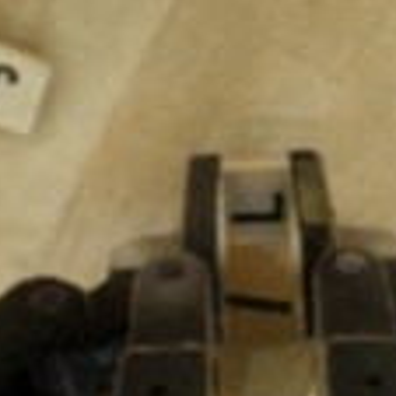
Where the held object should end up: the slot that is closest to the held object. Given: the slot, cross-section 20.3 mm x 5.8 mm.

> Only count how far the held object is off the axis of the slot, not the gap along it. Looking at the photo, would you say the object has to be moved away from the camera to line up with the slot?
No

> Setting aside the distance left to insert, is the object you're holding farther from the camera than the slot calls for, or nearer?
Farther

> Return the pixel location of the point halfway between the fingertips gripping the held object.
[257, 189]

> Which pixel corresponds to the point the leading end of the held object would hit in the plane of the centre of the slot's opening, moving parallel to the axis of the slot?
[248, 290]

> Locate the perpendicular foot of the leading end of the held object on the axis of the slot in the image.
[261, 251]

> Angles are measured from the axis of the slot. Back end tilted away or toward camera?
toward

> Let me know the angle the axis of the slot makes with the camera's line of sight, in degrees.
62

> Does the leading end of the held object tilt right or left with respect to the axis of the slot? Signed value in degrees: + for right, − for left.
12

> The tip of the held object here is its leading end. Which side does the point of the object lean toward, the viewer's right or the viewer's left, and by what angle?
The viewer's right, 12°

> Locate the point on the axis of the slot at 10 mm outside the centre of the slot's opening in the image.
[258, 263]

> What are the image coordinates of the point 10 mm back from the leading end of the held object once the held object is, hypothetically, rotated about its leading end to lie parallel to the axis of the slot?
[268, 199]

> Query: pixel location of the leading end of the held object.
[259, 240]

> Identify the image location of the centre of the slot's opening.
[249, 302]

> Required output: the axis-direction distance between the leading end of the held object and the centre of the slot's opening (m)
0.0129

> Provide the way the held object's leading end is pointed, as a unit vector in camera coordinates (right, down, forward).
[0.00, 0.87, 0.49]
